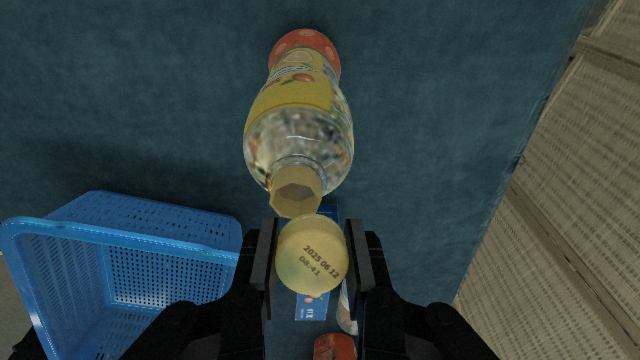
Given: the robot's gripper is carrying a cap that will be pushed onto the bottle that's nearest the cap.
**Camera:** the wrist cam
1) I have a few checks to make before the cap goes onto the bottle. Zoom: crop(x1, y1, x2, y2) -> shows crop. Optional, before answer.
crop(200, 150, 380, 330)
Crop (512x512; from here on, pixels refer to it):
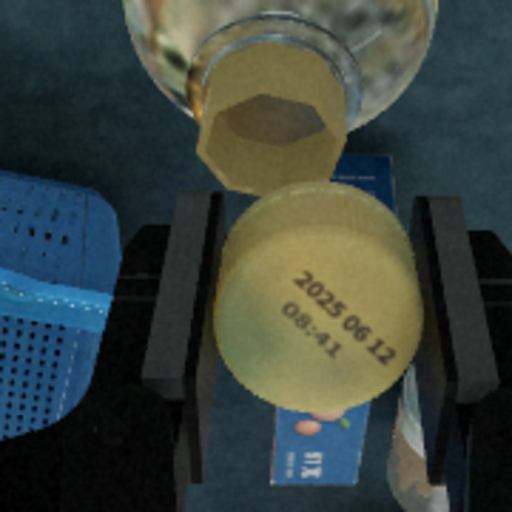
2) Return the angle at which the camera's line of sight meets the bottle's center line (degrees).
41 deg
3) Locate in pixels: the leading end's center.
(317, 270)
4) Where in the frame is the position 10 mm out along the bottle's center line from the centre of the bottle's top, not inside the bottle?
(267, 187)
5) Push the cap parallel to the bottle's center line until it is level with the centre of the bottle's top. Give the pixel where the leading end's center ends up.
(318, 187)
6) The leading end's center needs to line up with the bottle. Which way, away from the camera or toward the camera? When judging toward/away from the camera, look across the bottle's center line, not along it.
Toward
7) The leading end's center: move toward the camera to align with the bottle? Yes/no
Yes
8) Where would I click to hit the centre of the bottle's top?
(270, 146)
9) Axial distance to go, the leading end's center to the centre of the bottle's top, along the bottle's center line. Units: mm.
19.1 mm
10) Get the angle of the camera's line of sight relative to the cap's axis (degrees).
28 deg
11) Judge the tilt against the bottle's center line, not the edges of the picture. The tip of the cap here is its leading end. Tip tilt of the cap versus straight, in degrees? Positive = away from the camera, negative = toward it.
+21°
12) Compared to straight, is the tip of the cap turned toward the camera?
No
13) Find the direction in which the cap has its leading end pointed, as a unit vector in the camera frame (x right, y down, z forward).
[-0.04, -0.28, 0.96]
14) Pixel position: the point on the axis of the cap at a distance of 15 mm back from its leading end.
(318, 320)
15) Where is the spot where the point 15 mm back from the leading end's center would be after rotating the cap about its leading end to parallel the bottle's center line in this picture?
(316, 349)
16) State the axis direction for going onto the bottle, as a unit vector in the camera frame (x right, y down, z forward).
[-0.02, -0.60, 0.80]
